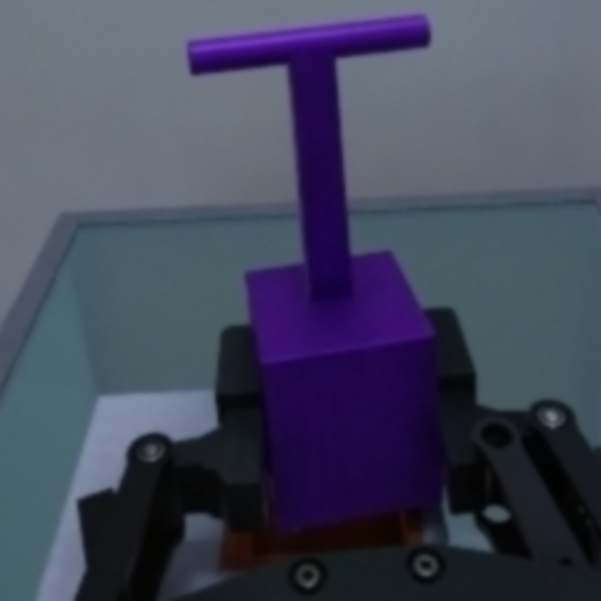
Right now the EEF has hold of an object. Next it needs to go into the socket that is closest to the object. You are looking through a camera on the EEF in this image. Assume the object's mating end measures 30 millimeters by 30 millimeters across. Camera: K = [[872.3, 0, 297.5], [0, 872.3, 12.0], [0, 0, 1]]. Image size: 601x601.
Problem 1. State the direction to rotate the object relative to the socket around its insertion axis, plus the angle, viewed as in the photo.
clockwise, 10°

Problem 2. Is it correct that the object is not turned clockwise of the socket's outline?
Yes

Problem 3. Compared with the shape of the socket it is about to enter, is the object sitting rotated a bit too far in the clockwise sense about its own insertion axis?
No

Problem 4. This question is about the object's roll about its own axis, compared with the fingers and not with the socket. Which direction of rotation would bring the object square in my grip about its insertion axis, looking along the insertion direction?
Clockwise

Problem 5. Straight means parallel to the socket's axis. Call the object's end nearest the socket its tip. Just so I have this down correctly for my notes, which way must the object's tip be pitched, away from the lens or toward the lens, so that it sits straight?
Away

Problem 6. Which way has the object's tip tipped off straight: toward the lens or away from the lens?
Toward the lens, by 7°.

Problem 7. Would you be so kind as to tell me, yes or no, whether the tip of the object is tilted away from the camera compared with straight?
No

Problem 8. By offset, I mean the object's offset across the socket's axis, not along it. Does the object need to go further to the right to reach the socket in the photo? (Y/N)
N

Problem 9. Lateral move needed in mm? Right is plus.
-4.9 mm

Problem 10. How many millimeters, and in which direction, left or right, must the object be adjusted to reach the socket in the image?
4.9 mm, left
